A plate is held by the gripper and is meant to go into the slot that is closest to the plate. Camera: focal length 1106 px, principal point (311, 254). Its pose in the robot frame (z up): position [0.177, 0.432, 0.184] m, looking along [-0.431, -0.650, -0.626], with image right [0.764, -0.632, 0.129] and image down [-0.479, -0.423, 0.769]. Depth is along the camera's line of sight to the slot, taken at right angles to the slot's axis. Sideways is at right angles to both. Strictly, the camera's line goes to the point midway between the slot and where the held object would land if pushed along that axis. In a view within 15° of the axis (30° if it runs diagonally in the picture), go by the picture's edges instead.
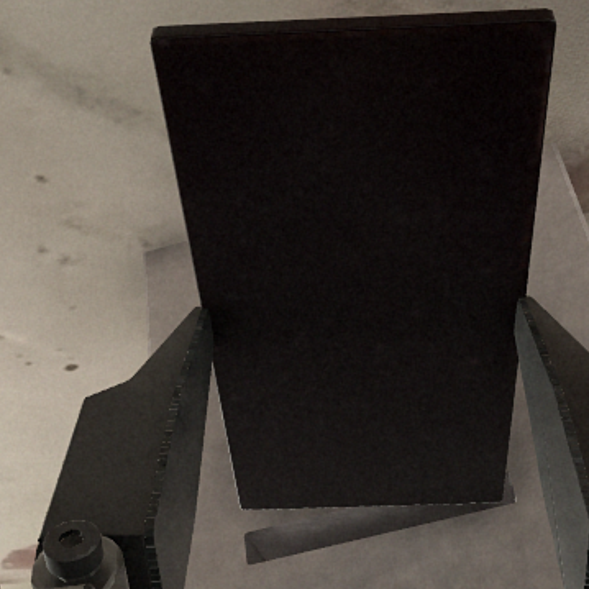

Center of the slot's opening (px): (377, 518)
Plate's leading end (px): (370, 500)
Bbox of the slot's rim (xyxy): [243, 470, 517, 565]
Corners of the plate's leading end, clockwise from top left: (240, 498), (501, 490), (502, 503), (239, 511)
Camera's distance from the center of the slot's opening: 23.0 cm
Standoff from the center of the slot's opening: 7.3 mm
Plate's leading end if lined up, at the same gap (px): (370, 503)
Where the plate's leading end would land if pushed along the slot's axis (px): (377, 515)
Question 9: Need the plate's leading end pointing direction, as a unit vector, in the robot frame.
[-0.60, -0.79, 0.11]
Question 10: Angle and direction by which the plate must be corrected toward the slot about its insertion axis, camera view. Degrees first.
6.9° counterclockwise
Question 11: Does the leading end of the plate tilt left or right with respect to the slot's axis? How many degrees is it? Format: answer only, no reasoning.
Left, 12.6°
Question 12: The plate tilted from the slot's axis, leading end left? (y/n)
Yes
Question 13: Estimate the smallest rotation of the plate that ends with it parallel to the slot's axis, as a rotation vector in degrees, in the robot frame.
[6, -3, 11]
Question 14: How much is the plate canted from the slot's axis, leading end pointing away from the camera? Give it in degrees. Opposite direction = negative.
-3.6
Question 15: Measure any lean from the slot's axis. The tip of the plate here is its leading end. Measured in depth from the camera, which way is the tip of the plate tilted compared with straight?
Toward the camera
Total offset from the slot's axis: 0.5 mm
